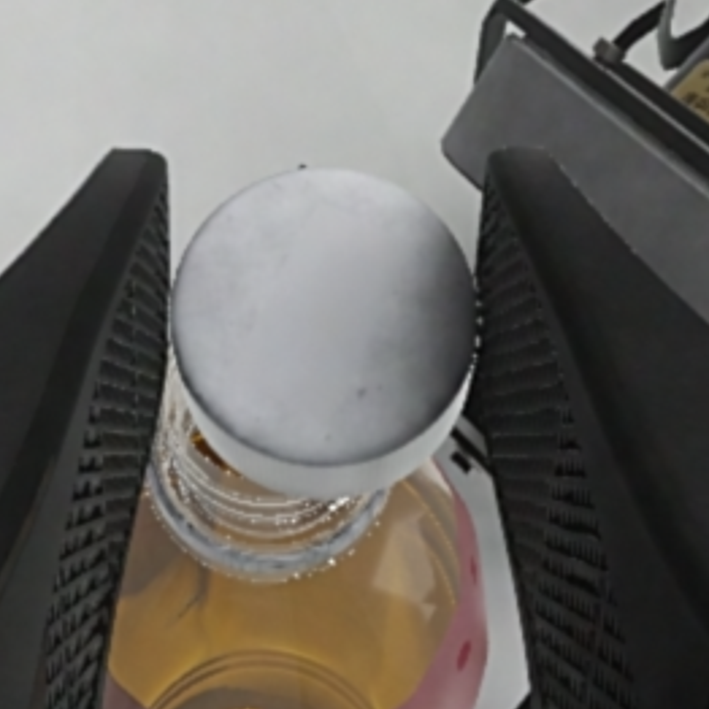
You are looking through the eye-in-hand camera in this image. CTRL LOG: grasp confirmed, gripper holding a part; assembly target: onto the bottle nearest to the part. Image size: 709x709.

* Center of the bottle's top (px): [269, 386]
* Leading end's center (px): [324, 348]
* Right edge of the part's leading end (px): [470, 354]
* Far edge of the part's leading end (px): [329, 215]
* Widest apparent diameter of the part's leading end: 291 px
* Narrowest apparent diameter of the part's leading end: 283 px
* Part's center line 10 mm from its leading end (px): [323, 311]
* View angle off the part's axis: 20°
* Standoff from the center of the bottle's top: 12 mm
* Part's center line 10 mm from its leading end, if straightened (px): [329, 296]
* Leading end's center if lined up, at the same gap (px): [271, 329]
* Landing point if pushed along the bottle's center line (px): [319, 404]
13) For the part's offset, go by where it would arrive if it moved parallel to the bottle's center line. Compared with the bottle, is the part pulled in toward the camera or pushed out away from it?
Pulled in
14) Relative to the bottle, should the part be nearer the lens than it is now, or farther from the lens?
Farther
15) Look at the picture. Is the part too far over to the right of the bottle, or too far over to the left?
right
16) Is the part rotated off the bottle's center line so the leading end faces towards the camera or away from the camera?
Away
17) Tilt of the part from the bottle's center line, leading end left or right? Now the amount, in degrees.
Right, 3°
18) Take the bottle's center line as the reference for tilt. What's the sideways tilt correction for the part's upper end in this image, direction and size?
Right, 3°
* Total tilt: 10°
